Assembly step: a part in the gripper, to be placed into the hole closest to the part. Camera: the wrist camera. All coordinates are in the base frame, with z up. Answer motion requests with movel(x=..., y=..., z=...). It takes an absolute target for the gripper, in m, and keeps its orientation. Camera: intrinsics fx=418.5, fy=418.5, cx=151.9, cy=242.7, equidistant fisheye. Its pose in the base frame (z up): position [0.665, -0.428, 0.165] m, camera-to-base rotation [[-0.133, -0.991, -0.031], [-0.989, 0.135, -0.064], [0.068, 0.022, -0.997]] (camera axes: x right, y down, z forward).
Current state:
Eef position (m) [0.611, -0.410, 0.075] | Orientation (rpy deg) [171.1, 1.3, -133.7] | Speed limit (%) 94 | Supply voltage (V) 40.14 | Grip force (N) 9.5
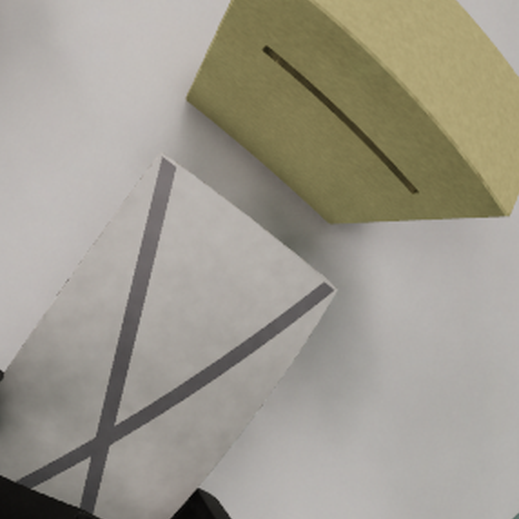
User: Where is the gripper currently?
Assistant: [0.611, -0.410, 0.075]

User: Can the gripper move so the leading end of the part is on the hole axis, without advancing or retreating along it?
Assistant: movel(x=0.609, y=-0.412, z=0.076)

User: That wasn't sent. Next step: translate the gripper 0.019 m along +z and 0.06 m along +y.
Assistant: movel(x=0.611, y=-0.350, z=0.094)
